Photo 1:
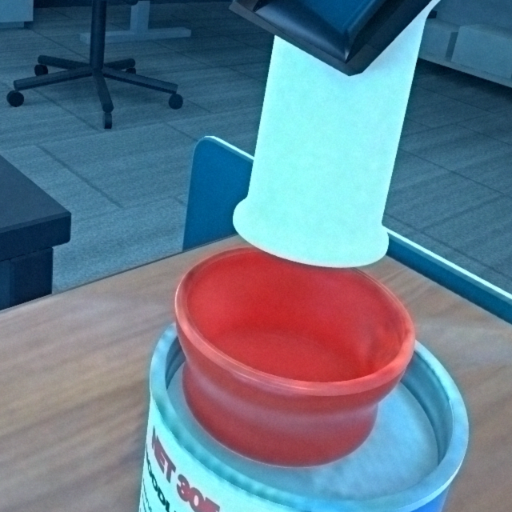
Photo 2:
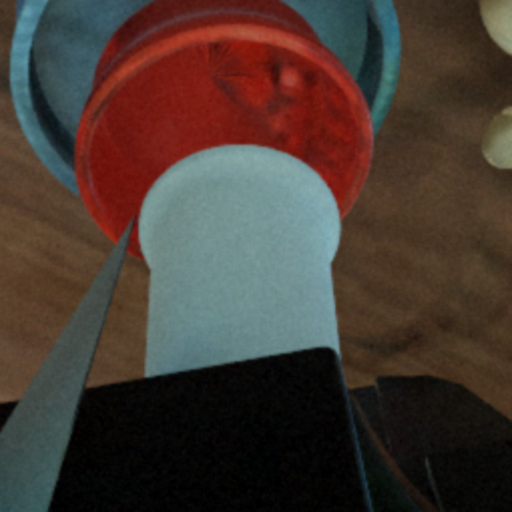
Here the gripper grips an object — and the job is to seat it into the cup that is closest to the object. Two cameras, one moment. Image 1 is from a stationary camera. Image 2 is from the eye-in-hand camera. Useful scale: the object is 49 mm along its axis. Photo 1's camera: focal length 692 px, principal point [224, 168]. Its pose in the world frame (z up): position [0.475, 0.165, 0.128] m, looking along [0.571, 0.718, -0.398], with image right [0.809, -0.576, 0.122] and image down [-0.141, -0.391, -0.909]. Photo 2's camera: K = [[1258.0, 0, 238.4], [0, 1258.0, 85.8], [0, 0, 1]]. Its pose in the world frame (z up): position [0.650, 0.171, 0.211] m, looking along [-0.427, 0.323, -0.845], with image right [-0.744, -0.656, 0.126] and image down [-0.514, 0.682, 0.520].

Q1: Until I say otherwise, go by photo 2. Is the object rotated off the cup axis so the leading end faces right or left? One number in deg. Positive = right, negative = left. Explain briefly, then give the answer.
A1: Leading end at [239, 224]
20 mm back along its center line: [241, 318]
If it were straight, that would be at [258, 317]
The difference has a component of 16.3 px left
At about 7.53 px/mm, that's 16.3 / 7.53 = 2.2 mm
Its back end leans asin(2.2 / 20) = 6° that way, so its leading end points right
Final answer: +6
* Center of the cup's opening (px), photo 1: [294, 305]
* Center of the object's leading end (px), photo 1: [308, 233]
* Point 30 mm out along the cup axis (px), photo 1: [321, 167]
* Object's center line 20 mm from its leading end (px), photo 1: [328, 132]
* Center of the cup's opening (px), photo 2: [226, 161]
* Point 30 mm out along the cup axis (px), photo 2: [252, 286]
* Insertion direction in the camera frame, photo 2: [-0.13, -0.52, 0.84]
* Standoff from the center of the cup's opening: 16.3 mm
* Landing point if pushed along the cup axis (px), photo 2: [226, 161]
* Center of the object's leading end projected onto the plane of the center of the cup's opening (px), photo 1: [294, 305]
